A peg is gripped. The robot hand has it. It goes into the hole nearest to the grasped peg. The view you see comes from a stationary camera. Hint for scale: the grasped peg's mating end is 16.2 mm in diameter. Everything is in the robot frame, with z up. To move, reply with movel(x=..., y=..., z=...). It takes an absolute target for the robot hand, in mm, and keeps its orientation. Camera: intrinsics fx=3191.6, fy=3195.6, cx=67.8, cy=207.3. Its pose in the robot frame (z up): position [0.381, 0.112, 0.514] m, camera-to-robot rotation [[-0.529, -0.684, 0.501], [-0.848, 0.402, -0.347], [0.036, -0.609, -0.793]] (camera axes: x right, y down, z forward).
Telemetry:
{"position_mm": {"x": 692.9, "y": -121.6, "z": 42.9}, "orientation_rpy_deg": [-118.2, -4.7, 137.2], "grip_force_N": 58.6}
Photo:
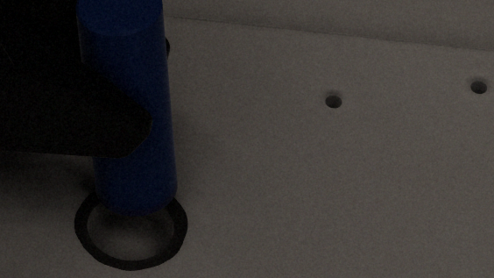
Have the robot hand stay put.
movel(x=692.9, y=-121.6, z=42.9)
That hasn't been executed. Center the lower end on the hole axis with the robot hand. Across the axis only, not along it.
movel(x=687.3, y=-116.7, z=42.9)
